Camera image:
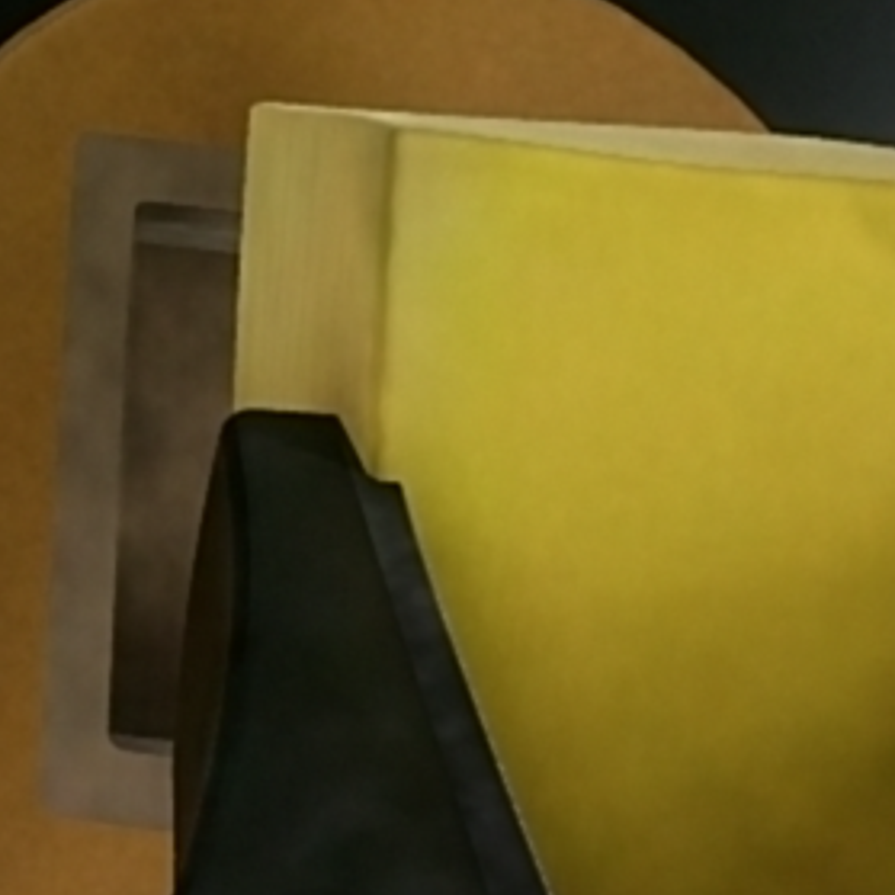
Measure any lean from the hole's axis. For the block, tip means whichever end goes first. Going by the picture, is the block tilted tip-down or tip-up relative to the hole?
tip-up
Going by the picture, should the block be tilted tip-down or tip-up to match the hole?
tip-down
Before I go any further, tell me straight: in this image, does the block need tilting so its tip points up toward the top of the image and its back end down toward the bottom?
No
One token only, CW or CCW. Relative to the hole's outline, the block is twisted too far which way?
CCW
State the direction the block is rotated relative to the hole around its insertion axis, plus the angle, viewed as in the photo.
counterclockwise, 2°
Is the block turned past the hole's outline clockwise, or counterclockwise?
counterclockwise
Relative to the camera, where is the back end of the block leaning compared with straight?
Toward the camera
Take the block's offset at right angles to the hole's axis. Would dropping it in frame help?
Yes
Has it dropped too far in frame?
No
